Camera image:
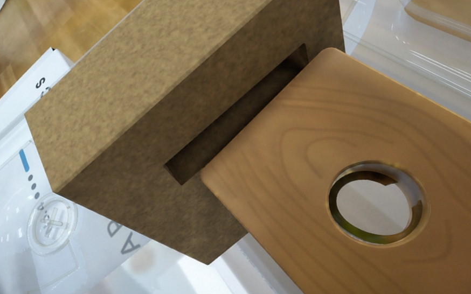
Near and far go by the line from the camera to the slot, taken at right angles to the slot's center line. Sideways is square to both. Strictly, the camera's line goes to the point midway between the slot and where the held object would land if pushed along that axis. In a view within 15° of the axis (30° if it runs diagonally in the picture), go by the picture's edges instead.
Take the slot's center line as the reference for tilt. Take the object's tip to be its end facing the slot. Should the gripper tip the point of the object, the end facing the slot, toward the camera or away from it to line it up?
Away from it
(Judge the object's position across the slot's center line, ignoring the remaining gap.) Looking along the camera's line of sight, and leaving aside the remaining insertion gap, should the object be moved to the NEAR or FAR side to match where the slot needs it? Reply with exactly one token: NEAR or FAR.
NEAR
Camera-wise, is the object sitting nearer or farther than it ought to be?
farther
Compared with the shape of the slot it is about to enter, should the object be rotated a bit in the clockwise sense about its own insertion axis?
Yes
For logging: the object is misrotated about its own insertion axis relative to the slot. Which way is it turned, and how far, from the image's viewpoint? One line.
counterclockwise 5 degrees
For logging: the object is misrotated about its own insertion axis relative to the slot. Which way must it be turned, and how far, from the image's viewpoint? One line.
clockwise 5 degrees
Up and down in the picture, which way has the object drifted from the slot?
Up
